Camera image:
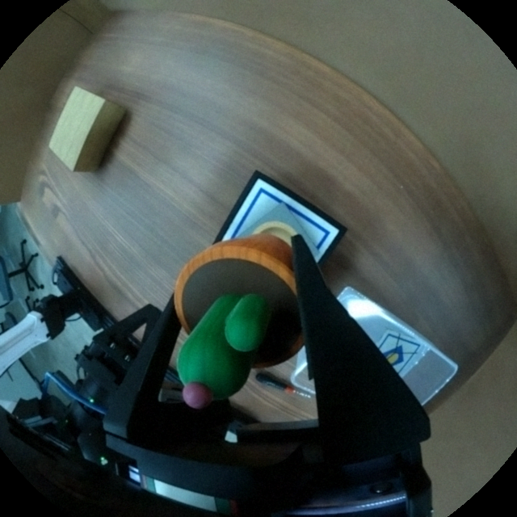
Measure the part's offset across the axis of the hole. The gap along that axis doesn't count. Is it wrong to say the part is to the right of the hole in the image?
No
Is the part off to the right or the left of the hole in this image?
The right
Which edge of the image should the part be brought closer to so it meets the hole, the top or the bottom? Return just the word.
bottom
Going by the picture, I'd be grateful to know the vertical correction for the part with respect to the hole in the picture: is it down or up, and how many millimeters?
Down, 13 mm
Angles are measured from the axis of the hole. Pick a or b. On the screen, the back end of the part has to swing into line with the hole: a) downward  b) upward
b
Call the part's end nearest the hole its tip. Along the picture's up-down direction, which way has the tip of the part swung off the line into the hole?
Upward
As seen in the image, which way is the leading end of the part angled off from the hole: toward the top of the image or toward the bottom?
top
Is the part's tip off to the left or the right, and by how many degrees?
The right, 3°
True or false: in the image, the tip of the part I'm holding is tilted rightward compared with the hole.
True
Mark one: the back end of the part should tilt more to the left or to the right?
right
